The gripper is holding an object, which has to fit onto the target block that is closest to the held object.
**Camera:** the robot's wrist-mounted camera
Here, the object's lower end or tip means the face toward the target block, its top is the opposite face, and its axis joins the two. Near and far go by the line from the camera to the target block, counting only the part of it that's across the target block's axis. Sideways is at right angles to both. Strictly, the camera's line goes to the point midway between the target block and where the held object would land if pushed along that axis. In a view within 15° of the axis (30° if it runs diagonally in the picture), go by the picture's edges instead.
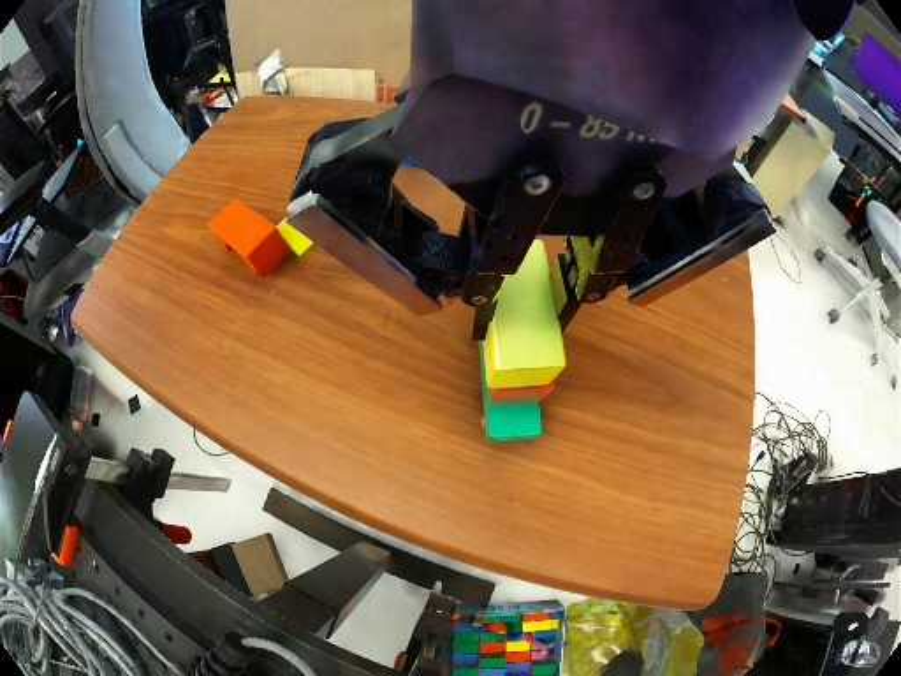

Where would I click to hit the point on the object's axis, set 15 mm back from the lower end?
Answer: (516, 312)

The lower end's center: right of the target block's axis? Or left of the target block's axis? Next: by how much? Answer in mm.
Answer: 4 mm left

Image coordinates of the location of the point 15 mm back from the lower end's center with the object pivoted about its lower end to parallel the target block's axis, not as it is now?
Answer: (516, 312)

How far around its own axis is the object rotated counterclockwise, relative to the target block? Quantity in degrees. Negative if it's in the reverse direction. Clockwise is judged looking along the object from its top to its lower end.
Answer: 0

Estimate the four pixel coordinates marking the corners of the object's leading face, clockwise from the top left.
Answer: (476, 273), (531, 272), (549, 385), (486, 389)

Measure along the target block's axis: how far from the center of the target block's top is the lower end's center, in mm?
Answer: 2 mm

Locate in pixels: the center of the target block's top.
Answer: (520, 328)

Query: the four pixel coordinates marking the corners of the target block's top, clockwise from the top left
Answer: (485, 276), (539, 275), (557, 386), (496, 390)

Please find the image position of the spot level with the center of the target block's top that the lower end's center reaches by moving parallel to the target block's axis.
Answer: (511, 327)
